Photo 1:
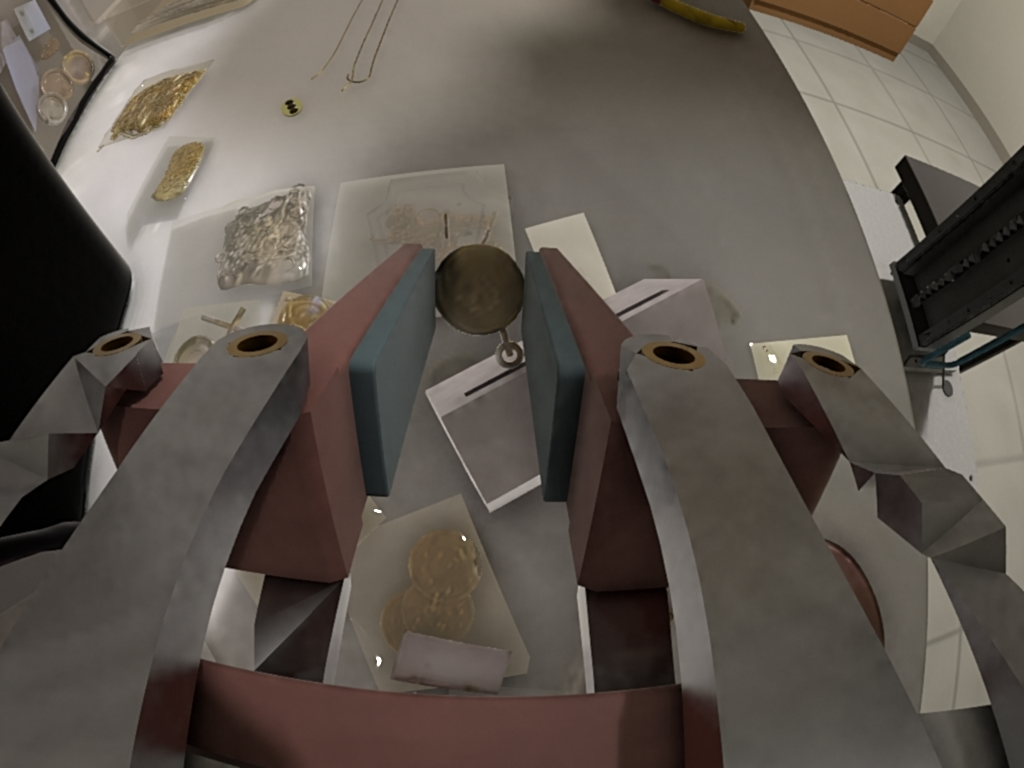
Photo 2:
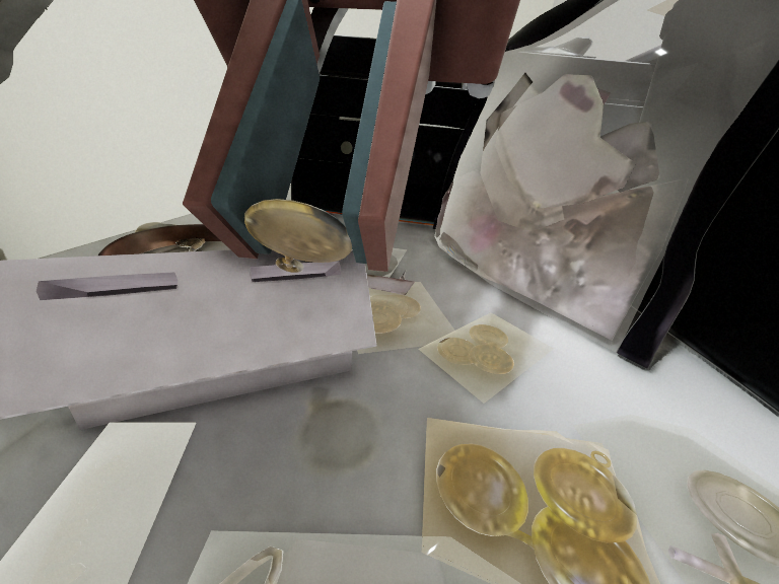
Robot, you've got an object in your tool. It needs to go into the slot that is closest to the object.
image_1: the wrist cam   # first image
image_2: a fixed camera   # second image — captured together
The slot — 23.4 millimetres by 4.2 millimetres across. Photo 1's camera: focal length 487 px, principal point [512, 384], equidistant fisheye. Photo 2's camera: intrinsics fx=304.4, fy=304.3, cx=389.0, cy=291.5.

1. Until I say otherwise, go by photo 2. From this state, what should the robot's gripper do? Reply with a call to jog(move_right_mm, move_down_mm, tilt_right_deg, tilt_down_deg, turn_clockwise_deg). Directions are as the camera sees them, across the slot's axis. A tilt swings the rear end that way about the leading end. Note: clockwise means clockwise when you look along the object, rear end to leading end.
jog(2.5, 0.0, -1, 9, -20)
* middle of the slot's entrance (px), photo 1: [506, 373]
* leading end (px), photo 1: [515, 367]
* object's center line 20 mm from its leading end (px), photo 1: [480, 293]
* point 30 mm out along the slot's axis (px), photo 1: [453, 258]
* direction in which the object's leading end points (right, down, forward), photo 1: [0.39, 0.81, 0.43]
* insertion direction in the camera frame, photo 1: [0.40, 0.87, 0.30]
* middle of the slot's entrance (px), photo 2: [298, 271]
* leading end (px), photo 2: [288, 269]
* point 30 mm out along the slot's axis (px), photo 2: [319, 240]
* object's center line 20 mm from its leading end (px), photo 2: [300, 237]
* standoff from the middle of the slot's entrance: 0.5 mm
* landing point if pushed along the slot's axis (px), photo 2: [288, 270]
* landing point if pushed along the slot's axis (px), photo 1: [515, 368]
